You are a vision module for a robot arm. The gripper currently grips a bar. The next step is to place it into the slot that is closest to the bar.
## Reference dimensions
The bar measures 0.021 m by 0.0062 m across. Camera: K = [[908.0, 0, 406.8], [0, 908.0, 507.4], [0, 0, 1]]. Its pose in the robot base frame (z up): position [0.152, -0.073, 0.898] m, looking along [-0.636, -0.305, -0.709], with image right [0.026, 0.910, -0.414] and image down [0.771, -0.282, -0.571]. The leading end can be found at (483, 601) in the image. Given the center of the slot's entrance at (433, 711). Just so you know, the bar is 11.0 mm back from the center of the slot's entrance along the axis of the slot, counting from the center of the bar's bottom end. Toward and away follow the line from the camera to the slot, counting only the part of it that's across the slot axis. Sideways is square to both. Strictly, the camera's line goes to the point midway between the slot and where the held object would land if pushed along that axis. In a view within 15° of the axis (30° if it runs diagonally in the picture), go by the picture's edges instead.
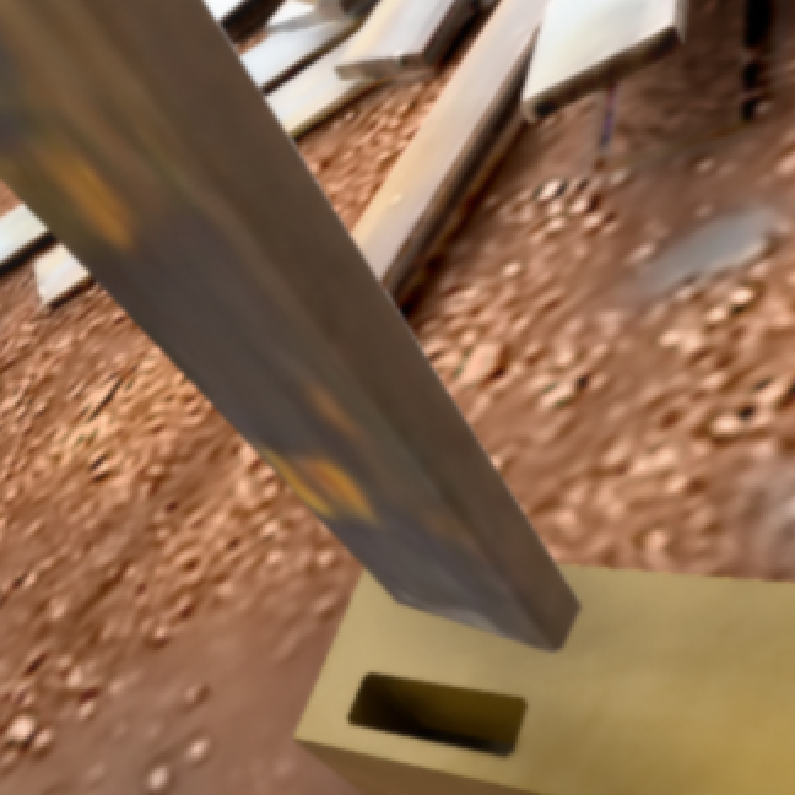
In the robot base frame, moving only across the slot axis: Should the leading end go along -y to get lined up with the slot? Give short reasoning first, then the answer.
Move right ≈ -11.8 mm, along [-0.51, 0.86, 0.00]
Move to the far side ≈ 1.0 mm, along [-0.86, -0.51, 0.00]
y: -11.8 × 0.86 + 1.0 × -0.51 = -10.7 mm
Answer: Yes

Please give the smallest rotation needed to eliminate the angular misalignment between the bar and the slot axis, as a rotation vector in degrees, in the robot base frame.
[-1, -2, 0]

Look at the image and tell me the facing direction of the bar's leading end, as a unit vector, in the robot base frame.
[-0.03, 0.02, -1.00]

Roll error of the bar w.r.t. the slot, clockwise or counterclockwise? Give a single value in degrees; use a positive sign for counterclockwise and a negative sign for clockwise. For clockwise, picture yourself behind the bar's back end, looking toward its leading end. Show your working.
Across its leading end, its midline runs from (470, 626) to (495, 576)
Matched to the slot, that would run from (474, 627) to (491, 575)
So it's rolled about 10° clockwise
Answer: -10

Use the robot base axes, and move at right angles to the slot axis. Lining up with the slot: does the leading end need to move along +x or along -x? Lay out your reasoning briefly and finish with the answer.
Move right ≈ -11.8 mm, along [-0.51, 0.86, 0.00]
Move to the far side ≈ 1.0 mm, along [-0.86, -0.51, 0.00]
x: -11.8 × -0.51 + 1.0 × -0.86 = 5.2 mm
Answer: +x

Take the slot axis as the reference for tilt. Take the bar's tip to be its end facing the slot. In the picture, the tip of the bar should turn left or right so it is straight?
left

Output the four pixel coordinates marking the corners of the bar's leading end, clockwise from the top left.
(418, 554), (584, 600), (559, 655), (392, 601)

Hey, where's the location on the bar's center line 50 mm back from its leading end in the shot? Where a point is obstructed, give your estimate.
(197, 238)

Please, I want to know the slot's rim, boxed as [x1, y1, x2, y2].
[344, 671, 529, 758]

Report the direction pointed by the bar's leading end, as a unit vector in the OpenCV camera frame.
[0.43, 0.54, 0.72]

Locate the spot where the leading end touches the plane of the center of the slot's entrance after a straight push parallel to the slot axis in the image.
(517, 649)
